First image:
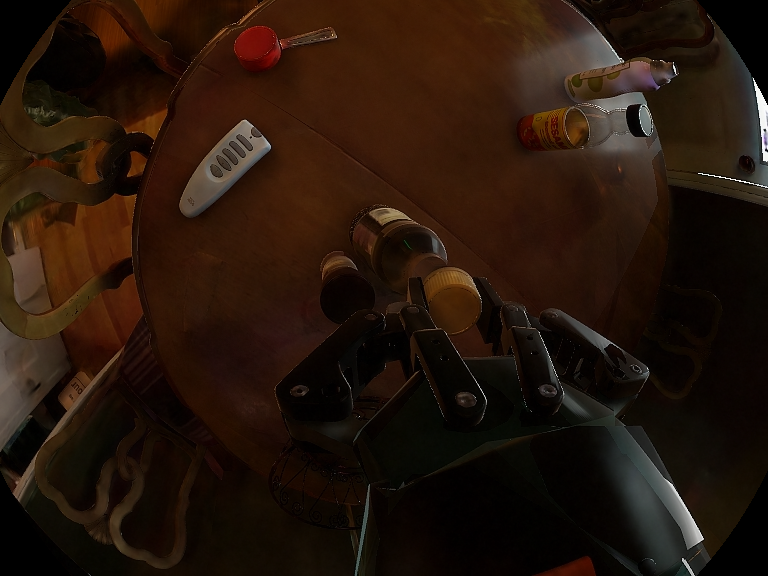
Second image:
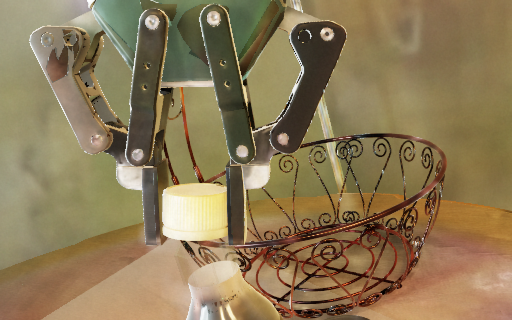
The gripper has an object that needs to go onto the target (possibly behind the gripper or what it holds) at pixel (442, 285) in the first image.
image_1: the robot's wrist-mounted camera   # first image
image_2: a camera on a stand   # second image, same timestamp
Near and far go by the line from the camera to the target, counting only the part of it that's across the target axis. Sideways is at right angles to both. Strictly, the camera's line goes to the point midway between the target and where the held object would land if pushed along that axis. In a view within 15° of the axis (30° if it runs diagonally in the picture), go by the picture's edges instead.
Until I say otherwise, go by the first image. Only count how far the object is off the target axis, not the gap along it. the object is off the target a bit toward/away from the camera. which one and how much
away, 3.0 mm
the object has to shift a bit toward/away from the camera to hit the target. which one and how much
toward, 3.0 mm
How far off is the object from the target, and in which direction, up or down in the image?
2.0 mm down
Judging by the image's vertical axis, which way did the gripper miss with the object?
Down
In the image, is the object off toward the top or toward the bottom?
Bottom
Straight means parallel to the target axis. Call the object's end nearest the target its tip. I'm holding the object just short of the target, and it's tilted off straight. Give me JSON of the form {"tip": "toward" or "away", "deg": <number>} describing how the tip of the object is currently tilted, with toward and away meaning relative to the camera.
{"tip": "away", "deg": 7}
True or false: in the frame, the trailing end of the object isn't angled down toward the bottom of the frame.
False
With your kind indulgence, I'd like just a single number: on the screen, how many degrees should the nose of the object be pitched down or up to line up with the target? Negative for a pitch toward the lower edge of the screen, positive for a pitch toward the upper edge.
-16°
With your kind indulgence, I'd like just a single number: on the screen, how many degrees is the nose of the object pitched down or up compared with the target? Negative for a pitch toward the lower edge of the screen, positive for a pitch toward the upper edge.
+16°
